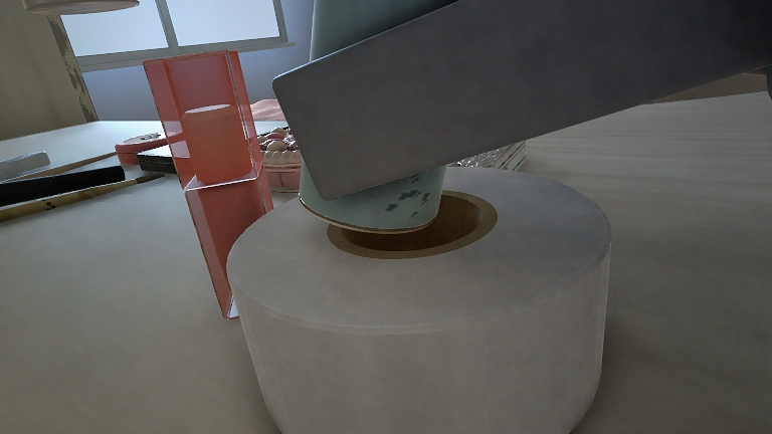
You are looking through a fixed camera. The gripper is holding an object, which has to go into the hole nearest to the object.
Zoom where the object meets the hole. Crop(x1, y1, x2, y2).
crop(160, 0, 520, 360)
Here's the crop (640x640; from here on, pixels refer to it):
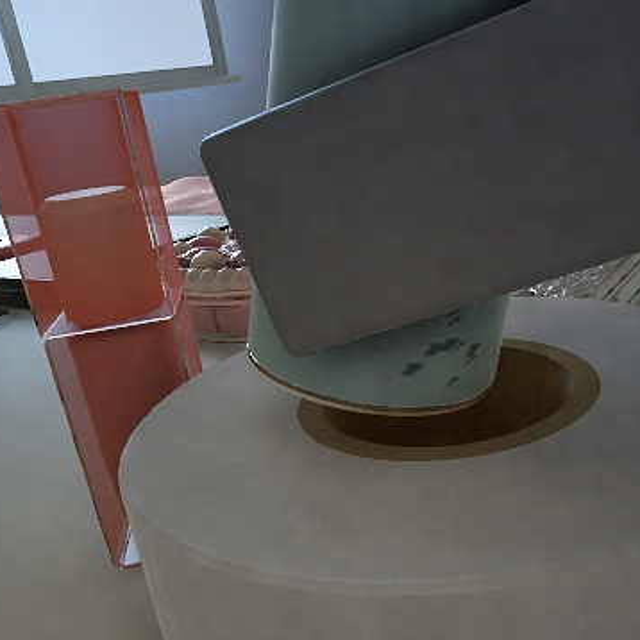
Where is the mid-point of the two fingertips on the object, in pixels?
[304, 217]
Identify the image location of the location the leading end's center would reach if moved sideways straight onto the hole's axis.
[442, 359]
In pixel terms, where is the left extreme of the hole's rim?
[322, 405]
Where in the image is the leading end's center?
[370, 366]
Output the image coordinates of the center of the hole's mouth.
[446, 389]
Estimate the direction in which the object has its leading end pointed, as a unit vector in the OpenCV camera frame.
[-0.15, 0.92, 0.37]
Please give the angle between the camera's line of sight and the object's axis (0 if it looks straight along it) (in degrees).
69
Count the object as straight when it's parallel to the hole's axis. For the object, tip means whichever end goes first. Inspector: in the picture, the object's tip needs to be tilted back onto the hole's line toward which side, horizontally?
Right
